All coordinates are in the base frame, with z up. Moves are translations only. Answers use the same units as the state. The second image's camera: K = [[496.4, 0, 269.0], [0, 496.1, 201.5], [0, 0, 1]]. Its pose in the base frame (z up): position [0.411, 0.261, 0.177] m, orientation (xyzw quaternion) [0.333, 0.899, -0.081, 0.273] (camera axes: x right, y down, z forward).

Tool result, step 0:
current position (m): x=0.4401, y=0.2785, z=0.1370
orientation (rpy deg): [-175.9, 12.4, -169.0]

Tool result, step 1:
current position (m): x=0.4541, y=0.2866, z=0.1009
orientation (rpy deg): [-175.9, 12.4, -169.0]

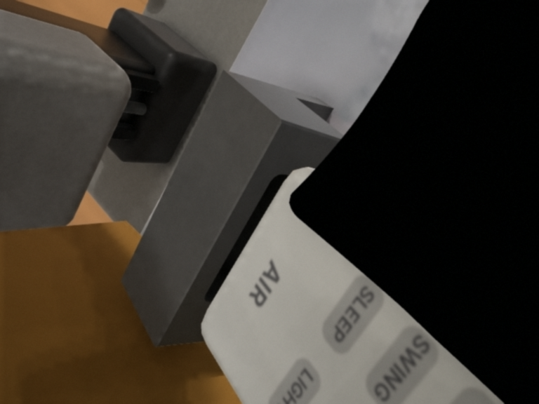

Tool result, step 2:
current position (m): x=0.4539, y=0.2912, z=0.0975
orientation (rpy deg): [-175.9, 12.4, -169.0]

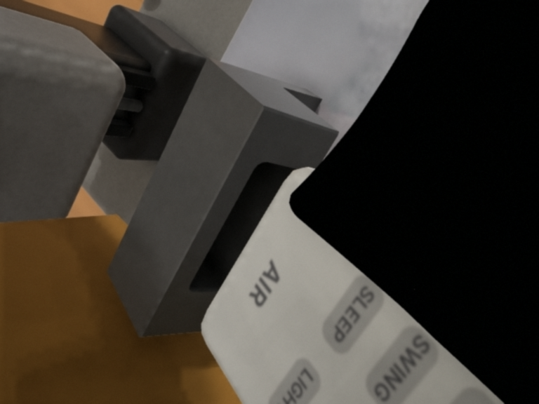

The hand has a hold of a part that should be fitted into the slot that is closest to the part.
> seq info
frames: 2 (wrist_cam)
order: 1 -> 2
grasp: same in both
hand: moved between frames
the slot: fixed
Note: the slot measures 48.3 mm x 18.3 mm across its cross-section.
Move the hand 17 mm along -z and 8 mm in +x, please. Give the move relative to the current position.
x=0.0080, y=0.0000, z=-0.0170
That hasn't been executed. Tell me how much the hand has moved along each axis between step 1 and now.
x=-0.0002, y=0.0046, z=-0.0034
